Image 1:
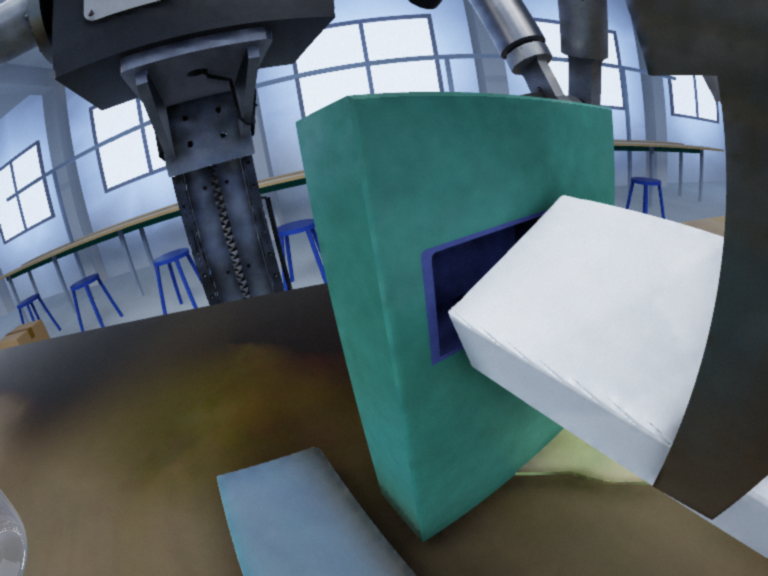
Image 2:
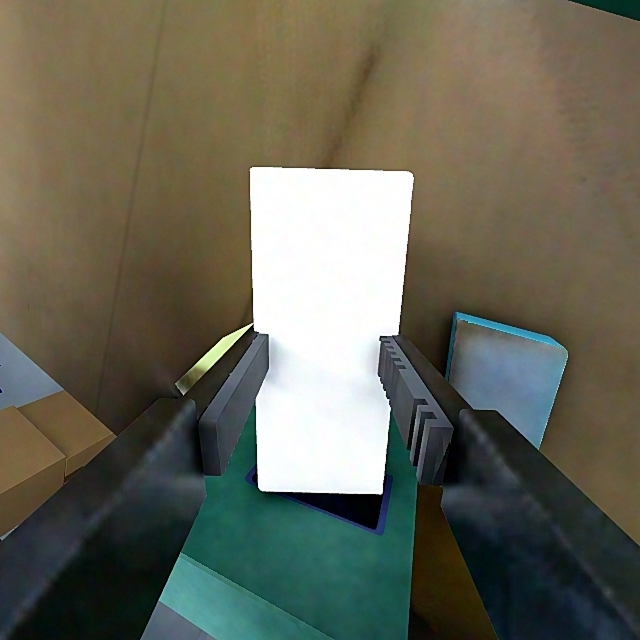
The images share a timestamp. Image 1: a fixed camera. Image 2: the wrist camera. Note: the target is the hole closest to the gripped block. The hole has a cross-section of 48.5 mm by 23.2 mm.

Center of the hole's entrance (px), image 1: [514, 272]
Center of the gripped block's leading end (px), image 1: [520, 274]
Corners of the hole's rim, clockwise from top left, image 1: [430, 253], [566, 207], [563, 285], [440, 357]
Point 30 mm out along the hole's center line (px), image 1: [629, 312]
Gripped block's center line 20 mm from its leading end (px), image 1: [595, 303]
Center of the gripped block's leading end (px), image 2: [320, 474]
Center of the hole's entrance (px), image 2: [319, 478]
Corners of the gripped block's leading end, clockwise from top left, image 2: [267, 456], [372, 458], [382, 496], [257, 494]
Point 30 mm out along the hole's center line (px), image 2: [321, 410]
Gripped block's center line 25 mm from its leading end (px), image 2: [321, 415]
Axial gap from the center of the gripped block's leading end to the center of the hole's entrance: 0.0022 m
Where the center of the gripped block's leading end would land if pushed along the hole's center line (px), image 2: [320, 479]
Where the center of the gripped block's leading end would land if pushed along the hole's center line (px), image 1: [512, 272]

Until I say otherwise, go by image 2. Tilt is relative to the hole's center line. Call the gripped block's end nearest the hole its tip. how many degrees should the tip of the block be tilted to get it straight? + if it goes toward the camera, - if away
-4°

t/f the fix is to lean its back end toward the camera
true

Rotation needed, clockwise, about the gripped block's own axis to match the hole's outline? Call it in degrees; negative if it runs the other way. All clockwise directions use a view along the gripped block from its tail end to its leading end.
22

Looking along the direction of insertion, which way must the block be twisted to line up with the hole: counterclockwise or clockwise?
clockwise

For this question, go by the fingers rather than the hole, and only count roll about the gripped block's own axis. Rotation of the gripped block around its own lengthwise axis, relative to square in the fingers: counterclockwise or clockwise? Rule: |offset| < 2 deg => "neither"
neither

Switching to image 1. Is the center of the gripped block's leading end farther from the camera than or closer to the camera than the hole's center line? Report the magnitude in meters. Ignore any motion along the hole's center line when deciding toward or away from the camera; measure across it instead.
0.0006 m closer
